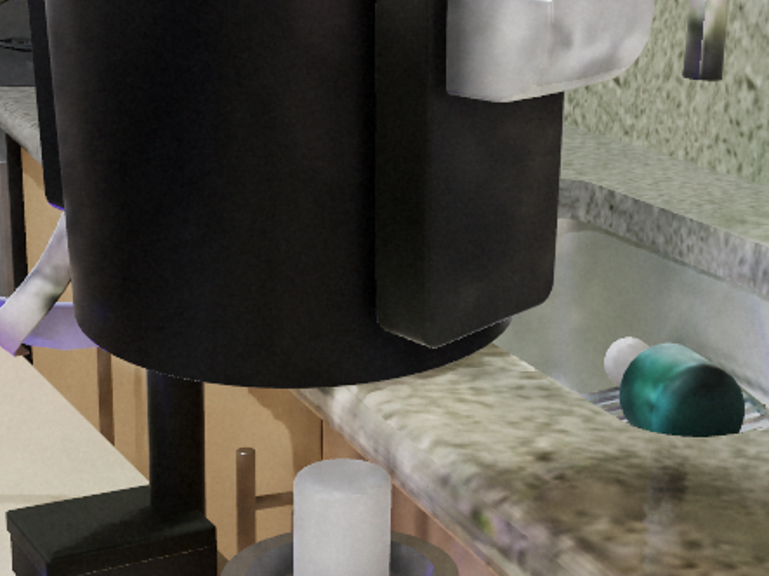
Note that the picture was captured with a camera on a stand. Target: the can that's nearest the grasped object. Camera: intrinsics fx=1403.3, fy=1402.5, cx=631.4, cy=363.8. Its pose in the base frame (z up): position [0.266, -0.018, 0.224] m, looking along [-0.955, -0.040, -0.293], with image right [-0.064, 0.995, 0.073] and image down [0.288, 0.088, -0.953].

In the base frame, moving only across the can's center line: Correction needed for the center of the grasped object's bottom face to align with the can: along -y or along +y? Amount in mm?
+y, 5.1 mm
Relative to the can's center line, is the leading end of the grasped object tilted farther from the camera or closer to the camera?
farther
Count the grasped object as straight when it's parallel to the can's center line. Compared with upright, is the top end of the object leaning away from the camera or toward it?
toward
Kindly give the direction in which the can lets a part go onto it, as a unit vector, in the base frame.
[0.00, 0.00, -1.00]
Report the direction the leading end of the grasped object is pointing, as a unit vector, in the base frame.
[-0.12, -0.01, -0.99]
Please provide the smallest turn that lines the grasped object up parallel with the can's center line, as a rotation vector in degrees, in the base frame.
[1, -7, 0]
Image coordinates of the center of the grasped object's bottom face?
[302, 298]
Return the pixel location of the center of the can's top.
[343, 472]
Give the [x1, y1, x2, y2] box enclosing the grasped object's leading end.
[74, 228, 516, 389]
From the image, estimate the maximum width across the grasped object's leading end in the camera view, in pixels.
442 px
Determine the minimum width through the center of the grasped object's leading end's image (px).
161 px
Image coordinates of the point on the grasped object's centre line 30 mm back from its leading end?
[297, 49]
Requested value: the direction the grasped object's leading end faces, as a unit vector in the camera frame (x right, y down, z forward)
[-0.08, 0.91, 0.41]
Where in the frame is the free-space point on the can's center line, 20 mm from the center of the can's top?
[345, 319]
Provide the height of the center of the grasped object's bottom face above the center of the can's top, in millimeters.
22.2 mm
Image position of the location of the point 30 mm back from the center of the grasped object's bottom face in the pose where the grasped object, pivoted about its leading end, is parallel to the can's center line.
[303, 45]
